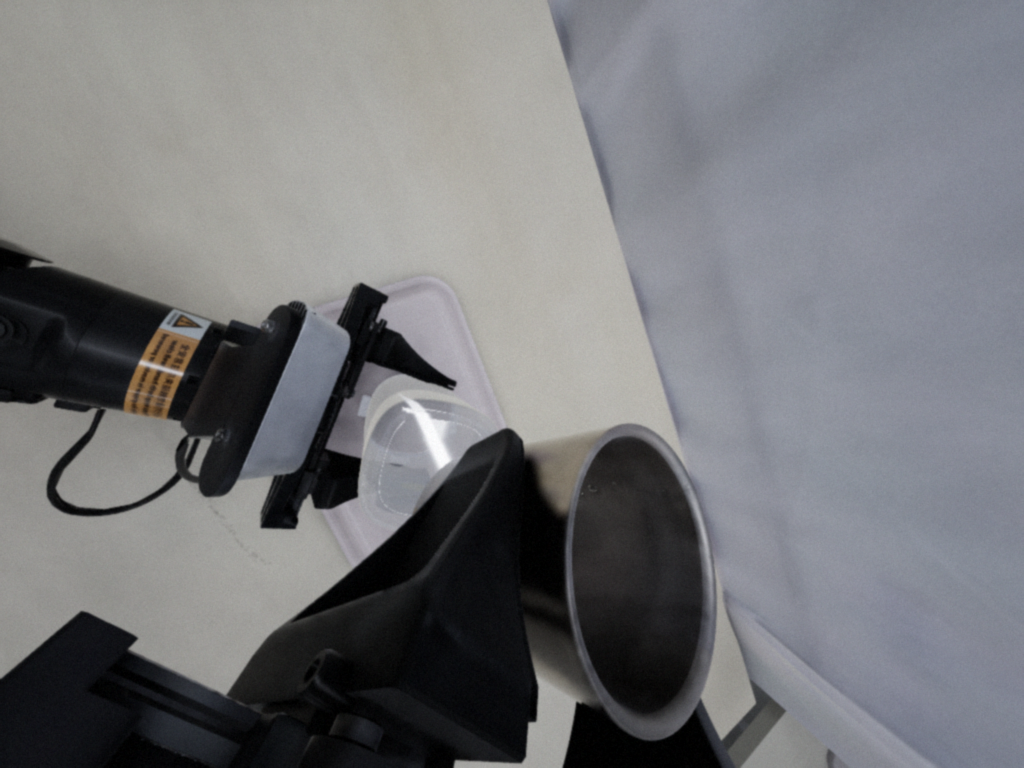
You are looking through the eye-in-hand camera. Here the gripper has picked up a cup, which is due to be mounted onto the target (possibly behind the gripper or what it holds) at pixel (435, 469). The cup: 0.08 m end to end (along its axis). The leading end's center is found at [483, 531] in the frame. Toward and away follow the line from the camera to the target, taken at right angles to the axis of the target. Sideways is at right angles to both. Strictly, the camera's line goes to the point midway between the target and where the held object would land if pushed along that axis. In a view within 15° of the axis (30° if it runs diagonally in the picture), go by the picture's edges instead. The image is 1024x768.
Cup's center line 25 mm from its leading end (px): [520, 537]
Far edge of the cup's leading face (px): [520, 595]
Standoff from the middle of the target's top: 20.0 mm
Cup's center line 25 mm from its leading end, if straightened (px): [502, 565]
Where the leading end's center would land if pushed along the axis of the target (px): [472, 512]
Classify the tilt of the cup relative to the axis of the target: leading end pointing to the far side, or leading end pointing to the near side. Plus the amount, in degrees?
9° to the far side
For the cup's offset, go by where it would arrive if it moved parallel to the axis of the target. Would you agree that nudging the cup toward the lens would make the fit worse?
No
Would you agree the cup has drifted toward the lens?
No
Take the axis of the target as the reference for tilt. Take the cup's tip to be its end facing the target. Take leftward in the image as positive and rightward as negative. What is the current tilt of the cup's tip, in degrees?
26°
